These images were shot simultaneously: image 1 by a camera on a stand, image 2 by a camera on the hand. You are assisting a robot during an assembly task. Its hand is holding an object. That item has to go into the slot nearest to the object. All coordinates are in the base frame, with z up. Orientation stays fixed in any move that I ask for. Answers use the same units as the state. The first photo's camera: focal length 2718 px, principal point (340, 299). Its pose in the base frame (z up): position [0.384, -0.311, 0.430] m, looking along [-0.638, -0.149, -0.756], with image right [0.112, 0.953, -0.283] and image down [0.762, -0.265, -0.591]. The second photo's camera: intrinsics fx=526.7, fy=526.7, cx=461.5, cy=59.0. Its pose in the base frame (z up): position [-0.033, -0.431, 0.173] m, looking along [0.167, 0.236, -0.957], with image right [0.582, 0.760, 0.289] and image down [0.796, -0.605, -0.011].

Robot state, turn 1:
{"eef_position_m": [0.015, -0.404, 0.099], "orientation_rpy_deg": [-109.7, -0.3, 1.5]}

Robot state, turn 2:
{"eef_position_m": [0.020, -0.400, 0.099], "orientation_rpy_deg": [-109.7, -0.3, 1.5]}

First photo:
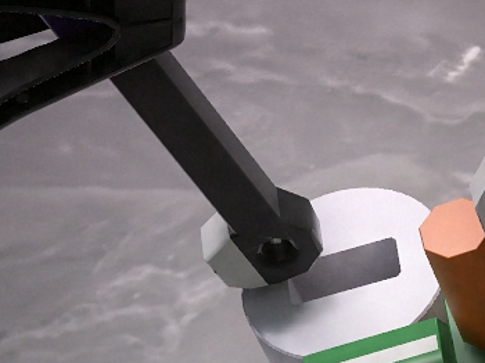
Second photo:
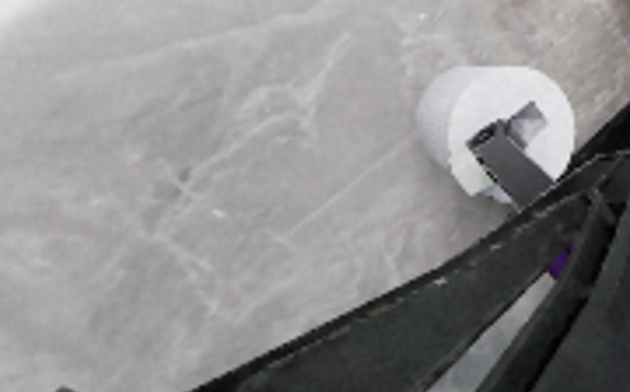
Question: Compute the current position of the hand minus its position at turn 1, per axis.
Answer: [0.005, 0.004, 0.000]

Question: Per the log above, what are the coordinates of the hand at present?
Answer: [0.020, -0.400, 0.099]
